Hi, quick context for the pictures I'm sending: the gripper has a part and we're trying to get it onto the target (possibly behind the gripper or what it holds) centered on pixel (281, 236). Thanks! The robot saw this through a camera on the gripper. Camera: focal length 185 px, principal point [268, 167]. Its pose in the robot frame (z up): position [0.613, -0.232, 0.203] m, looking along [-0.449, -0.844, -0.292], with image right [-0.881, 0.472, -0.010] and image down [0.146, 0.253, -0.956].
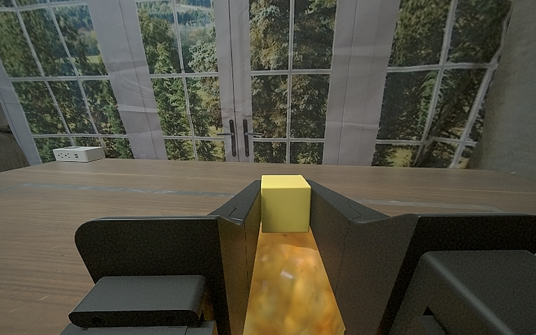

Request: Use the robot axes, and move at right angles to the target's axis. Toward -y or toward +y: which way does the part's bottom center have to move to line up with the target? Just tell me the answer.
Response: +y
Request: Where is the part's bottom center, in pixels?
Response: [283, 221]
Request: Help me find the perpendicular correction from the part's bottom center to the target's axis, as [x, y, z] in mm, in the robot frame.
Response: [3.7, 4.5, 0.0]
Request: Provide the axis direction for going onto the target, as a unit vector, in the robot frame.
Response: [0.00, 0.00, -1.00]
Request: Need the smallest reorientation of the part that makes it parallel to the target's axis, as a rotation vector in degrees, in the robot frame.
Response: [-4, 3, 0]
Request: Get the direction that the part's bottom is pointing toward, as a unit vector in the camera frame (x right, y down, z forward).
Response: [0.00, 0.98, 0.20]
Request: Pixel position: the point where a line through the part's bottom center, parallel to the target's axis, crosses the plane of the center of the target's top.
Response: [283, 229]
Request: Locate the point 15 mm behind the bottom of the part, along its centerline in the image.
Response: [283, 196]
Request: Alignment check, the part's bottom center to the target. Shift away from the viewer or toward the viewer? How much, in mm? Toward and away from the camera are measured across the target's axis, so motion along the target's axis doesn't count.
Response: 6 mm toward
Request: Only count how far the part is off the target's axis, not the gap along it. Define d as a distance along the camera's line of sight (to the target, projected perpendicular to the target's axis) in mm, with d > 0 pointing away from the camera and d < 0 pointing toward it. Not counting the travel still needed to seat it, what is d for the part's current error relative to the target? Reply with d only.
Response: 6
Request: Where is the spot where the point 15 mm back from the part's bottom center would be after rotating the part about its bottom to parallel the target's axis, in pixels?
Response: [283, 197]
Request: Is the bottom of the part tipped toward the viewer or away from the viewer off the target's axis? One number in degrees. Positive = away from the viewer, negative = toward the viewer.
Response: -5
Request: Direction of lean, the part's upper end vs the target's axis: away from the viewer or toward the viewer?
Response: away
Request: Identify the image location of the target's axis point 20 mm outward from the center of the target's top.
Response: [282, 203]
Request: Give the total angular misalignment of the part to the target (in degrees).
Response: 5
